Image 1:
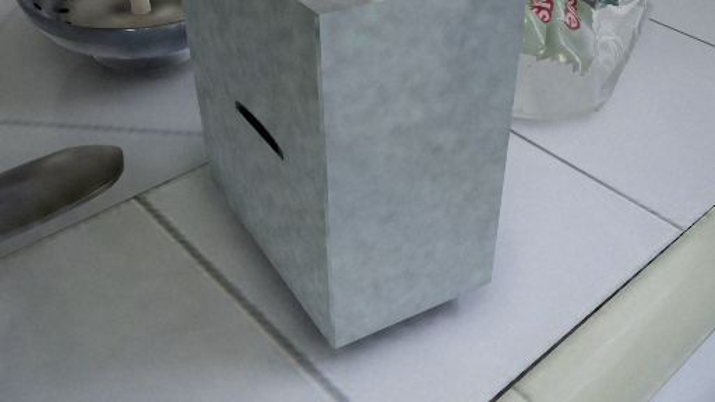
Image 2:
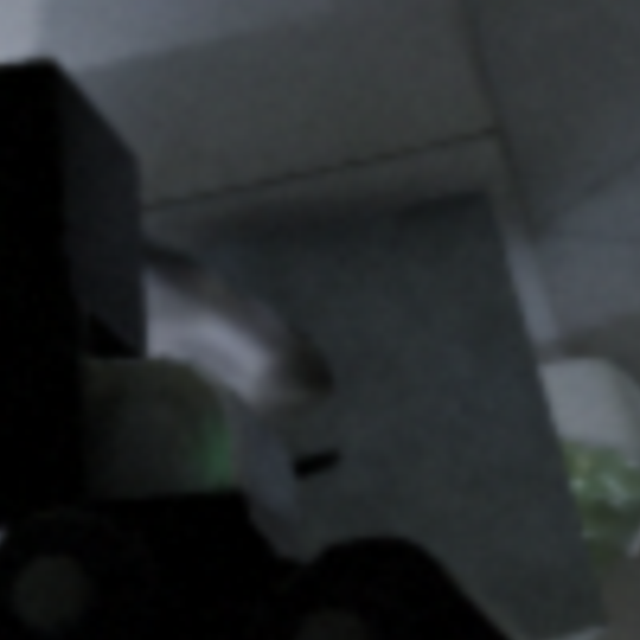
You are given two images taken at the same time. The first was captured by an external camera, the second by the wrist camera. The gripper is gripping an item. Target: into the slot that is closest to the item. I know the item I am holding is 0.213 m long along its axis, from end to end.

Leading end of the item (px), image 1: (120, 150)
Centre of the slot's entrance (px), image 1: (257, 125)
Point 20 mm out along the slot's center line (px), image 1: (167, 150)
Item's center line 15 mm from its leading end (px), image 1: (50, 181)
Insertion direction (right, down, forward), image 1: [0.87, -0.30, 0.39]
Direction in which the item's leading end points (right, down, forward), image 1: [0.72, -0.44, 0.54]
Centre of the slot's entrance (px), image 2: (256, 478)
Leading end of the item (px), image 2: (284, 421)
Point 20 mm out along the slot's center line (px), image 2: (251, 443)
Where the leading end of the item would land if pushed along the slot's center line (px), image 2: (287, 474)
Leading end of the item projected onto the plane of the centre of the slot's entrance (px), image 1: (249, 115)

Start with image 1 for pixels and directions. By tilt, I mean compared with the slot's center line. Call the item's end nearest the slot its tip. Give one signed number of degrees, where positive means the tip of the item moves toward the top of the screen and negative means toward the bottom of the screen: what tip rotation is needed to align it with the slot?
-9
